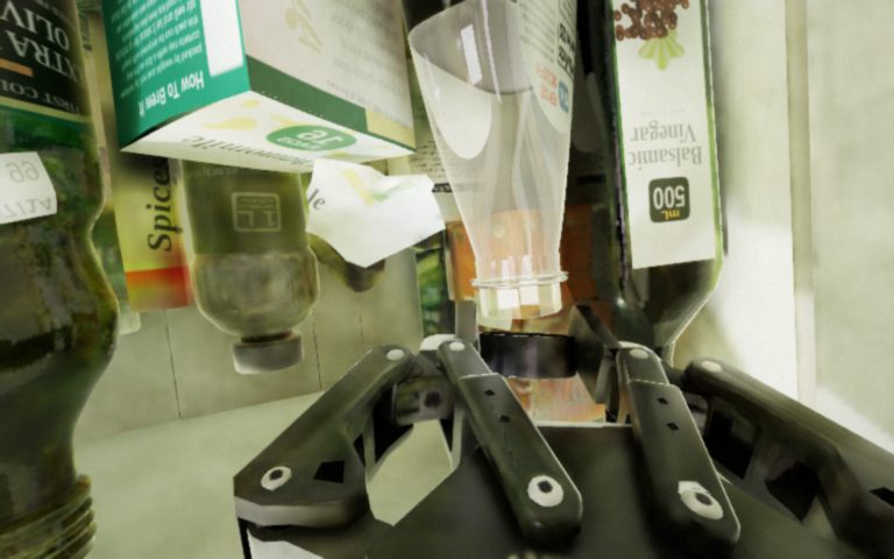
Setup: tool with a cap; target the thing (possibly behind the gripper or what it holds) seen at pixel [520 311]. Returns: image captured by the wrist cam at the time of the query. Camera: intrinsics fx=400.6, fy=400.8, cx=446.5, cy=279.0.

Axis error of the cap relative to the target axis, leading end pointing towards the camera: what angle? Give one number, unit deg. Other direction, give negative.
-10

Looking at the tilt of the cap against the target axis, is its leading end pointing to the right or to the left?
Right

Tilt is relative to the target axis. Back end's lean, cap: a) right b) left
b

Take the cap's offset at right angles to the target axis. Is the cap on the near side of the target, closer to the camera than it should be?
Yes

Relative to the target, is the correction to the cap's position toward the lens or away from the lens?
Away from the lens
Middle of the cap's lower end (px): (524, 333)
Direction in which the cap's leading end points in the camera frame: [0.02, -1.00, 0.08]
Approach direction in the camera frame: [-0.09, -0.99, -0.08]
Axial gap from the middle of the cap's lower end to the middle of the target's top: 6.8 mm
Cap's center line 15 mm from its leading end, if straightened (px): (527, 370)
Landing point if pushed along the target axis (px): (523, 316)
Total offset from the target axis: 11.3 mm
